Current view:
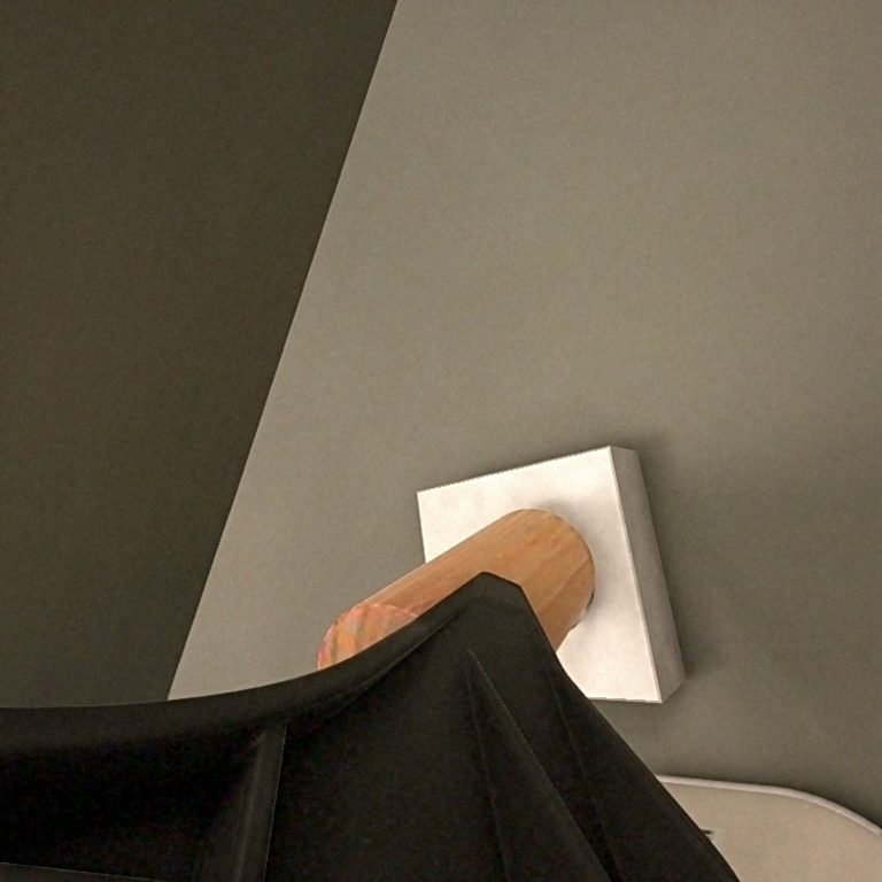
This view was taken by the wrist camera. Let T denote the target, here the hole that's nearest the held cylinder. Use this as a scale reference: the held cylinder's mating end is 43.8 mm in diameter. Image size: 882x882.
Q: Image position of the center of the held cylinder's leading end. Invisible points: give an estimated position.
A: (535, 566)
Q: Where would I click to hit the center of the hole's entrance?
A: (534, 572)
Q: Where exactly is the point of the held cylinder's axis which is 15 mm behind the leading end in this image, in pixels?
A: (521, 580)
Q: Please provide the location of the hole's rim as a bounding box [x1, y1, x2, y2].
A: [483, 510, 594, 638]
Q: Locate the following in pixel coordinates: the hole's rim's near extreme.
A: (592, 560)
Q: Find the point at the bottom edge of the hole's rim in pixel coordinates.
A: (551, 638)
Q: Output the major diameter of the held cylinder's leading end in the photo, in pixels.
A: 123 px
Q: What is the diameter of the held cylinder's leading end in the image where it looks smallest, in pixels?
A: 105 px
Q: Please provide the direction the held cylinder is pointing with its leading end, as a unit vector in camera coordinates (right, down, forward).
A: [0.48, -0.11, 0.87]
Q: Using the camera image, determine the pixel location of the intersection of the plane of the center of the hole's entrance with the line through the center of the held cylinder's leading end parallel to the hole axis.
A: (547, 564)
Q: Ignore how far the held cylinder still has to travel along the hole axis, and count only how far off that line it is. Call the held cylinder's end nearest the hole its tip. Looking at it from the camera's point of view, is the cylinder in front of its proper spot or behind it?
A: front
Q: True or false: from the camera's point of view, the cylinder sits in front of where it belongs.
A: True
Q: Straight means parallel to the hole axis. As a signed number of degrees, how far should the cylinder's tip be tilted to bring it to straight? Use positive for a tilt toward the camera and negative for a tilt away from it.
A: +6°
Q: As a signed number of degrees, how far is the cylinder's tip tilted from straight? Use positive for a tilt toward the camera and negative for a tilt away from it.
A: -6°
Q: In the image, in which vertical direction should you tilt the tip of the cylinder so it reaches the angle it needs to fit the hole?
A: Down
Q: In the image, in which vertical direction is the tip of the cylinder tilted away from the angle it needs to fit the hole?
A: Up
